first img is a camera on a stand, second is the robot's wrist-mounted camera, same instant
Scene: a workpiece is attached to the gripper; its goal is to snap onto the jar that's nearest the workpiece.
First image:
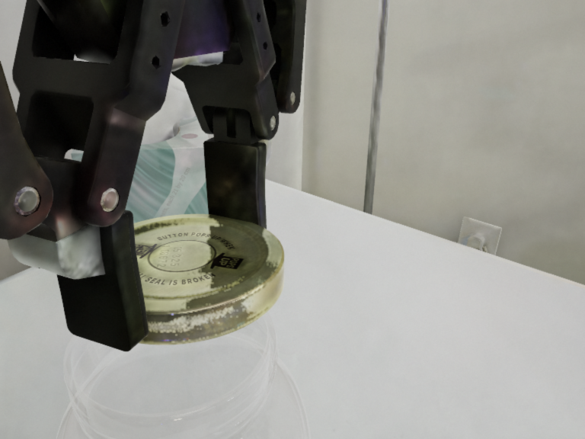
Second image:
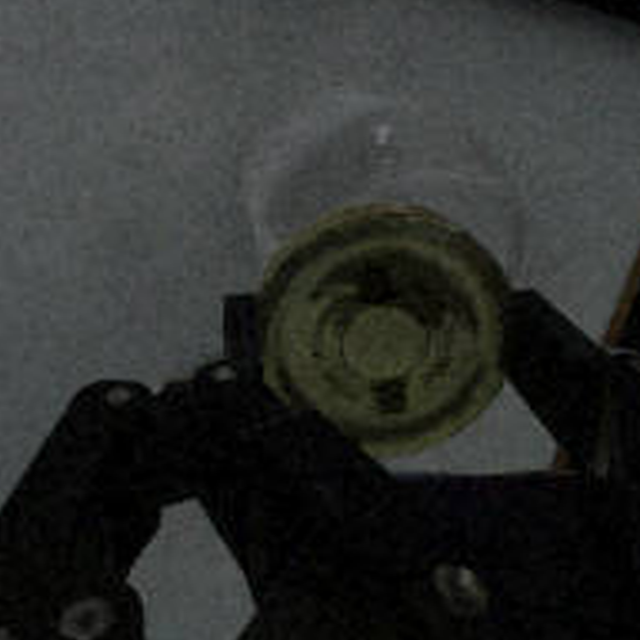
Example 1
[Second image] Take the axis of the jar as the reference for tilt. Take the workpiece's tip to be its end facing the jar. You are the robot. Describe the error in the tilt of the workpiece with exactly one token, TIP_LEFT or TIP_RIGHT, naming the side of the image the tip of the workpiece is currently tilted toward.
TIP_RIGHT
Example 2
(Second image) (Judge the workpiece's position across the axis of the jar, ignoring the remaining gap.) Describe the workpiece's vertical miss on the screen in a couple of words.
Too far down
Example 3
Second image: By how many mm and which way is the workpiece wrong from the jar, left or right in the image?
19 mm left
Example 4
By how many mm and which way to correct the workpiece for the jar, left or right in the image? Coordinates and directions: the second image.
19 mm right
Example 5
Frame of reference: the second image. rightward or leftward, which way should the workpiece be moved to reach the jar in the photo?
rightward
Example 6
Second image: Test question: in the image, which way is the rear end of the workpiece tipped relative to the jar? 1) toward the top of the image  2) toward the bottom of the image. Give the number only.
2
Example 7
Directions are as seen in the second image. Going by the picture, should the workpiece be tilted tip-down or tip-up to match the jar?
tip-down
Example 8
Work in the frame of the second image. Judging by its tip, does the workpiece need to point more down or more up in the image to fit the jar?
down
